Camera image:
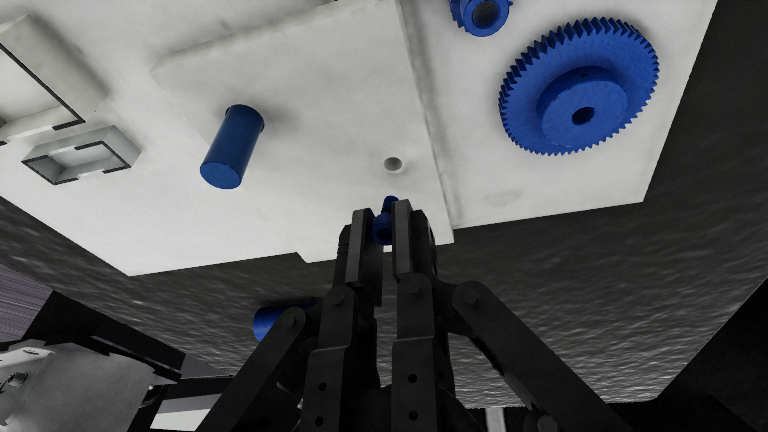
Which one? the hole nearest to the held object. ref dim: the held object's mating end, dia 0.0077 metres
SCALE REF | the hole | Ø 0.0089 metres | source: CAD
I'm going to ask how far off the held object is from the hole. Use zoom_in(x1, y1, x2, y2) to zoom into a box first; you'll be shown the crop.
zoom_in(300, 130, 460, 290)
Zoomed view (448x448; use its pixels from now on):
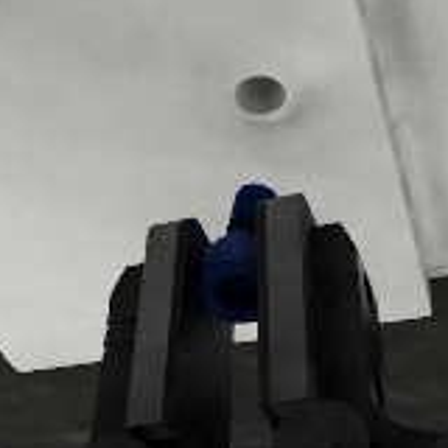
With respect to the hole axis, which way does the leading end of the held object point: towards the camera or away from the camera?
away
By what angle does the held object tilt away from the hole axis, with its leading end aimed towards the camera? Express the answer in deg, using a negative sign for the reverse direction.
-17
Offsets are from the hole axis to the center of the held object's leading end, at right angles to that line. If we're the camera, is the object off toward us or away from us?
away from us
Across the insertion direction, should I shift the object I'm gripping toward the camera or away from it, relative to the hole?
I should shift it toward the camera.
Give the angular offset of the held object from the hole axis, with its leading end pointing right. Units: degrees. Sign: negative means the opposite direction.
+6
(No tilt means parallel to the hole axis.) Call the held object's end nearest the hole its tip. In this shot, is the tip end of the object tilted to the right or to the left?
It's tilted to the right.
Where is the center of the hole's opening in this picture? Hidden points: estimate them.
[260, 96]
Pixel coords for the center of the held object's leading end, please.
[257, 201]
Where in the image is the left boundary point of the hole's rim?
[234, 95]
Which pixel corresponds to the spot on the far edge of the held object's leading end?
[256, 220]
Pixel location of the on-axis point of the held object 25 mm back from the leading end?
[238, 287]
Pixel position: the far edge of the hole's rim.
[259, 114]
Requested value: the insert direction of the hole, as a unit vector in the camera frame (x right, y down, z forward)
[0.03, -0.77, 0.63]
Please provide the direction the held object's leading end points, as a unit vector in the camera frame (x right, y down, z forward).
[0.13, -0.55, 0.83]
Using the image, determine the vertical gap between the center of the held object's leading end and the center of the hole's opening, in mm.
20.2 mm
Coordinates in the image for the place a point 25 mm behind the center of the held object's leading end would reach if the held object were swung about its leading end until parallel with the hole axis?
[254, 322]
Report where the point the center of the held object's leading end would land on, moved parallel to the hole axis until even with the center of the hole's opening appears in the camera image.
[259, 118]
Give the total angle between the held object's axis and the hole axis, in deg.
18°
